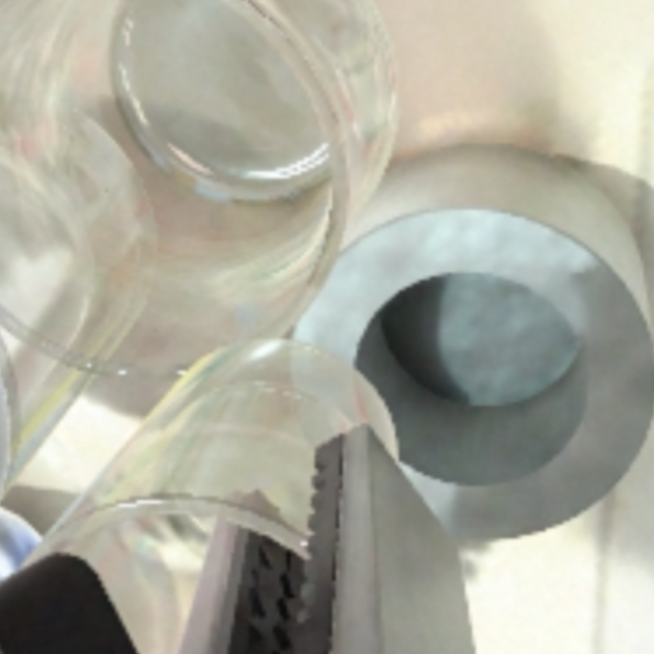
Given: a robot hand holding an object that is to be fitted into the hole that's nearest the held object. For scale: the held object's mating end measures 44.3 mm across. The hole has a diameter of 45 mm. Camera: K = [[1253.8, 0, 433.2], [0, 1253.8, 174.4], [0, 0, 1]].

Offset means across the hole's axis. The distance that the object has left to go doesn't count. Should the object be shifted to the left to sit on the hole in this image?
No
